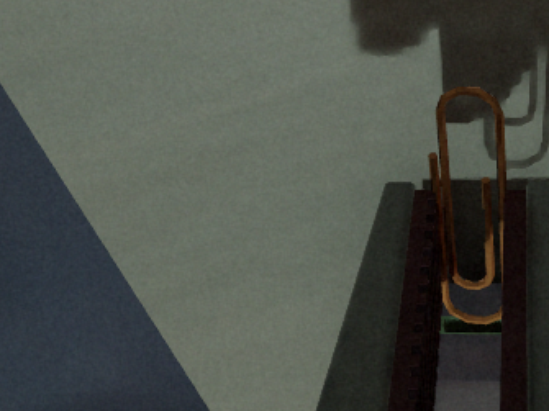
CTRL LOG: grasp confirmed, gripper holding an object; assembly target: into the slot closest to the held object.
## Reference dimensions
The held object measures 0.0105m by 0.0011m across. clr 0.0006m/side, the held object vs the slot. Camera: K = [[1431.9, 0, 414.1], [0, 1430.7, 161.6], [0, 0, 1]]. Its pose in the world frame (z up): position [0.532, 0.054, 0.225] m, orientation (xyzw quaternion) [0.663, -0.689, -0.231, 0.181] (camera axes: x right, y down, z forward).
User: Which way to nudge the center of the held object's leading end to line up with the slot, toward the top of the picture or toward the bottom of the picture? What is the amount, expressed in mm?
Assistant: up, 0.9 mm
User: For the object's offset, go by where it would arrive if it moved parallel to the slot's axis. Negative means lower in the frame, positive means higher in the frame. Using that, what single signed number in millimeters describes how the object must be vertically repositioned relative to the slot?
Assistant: +0.9 mm
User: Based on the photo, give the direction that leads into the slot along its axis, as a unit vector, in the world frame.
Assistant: [-0.82, 0.00, -0.57]
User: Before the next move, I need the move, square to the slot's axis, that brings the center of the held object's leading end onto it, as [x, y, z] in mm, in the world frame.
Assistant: [0.5, -0.4, -0.7]
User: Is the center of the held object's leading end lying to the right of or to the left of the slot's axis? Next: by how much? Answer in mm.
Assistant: left, 0.4 mm
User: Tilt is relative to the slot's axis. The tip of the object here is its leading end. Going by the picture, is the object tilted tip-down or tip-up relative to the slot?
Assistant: tip-down
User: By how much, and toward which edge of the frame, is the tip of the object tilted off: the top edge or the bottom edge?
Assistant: 24° toward the bottom edge
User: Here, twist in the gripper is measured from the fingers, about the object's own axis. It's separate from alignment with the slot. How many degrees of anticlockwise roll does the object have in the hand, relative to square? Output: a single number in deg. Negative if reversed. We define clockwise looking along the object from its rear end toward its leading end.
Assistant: -7
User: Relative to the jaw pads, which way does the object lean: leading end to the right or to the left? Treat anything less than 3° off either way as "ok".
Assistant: ok
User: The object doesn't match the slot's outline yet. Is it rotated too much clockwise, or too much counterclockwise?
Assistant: It's rotated too much clockwise.
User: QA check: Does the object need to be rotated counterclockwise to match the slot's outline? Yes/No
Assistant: Yes
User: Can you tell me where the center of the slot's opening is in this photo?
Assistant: (480, 325)
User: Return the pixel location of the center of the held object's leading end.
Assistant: (477, 322)
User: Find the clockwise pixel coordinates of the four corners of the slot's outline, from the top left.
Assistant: (443, 317), (519, 318), (519, 332), (442, 332)
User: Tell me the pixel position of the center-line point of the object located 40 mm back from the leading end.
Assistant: (464, 128)
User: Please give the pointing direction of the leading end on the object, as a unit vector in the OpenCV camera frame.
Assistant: [0.07, 0.71, 0.70]
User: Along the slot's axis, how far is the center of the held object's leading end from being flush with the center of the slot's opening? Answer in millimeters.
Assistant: Hard to tell when looking along the axis: about 1 to 24 mm. A side view would help.
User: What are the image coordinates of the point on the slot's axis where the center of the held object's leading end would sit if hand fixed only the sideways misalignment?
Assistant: (479, 316)
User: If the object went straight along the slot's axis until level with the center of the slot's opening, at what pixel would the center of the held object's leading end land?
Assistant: (478, 330)
